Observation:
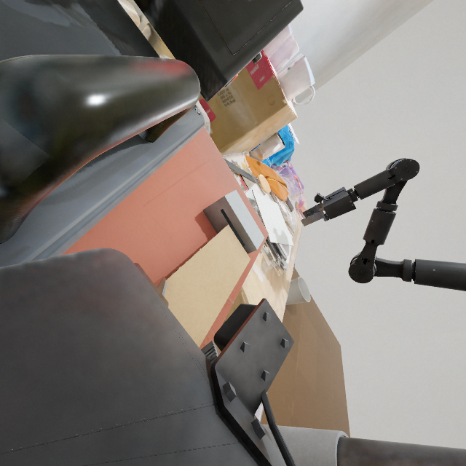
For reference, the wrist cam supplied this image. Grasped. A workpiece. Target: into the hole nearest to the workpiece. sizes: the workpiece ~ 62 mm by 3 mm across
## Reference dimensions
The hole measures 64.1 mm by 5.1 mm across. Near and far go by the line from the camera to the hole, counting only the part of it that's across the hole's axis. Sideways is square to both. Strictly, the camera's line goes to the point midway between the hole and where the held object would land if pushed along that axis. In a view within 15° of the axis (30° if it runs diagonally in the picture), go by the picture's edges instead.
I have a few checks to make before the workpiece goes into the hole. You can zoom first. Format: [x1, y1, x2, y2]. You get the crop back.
[120, 190, 280, 350]
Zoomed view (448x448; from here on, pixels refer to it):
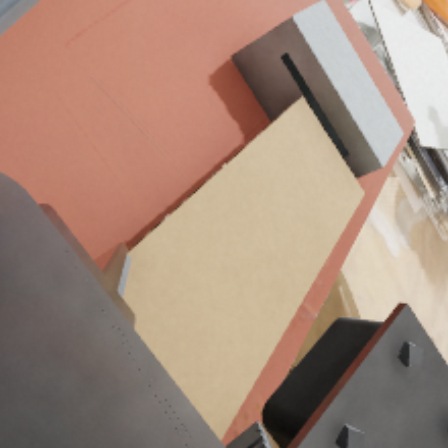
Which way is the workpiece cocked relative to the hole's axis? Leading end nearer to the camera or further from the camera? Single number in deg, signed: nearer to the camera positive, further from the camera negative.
0.1
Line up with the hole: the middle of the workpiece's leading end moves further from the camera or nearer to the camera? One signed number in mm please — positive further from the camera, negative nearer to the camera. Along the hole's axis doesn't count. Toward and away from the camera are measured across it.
-7
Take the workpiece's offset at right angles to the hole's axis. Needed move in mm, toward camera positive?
7 mm
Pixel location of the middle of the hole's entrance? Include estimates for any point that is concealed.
(315, 106)
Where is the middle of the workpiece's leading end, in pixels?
(332, 146)
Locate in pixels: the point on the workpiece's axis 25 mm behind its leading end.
(315, 167)
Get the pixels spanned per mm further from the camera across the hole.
1.6
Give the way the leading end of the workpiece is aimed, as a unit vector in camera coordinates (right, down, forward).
[0.36, -0.37, 0.86]
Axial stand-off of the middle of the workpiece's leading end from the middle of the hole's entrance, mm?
7 mm
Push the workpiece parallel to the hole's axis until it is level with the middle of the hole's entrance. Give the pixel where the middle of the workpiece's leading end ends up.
(336, 140)
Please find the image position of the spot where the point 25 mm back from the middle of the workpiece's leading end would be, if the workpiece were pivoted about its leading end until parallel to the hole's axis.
(314, 167)
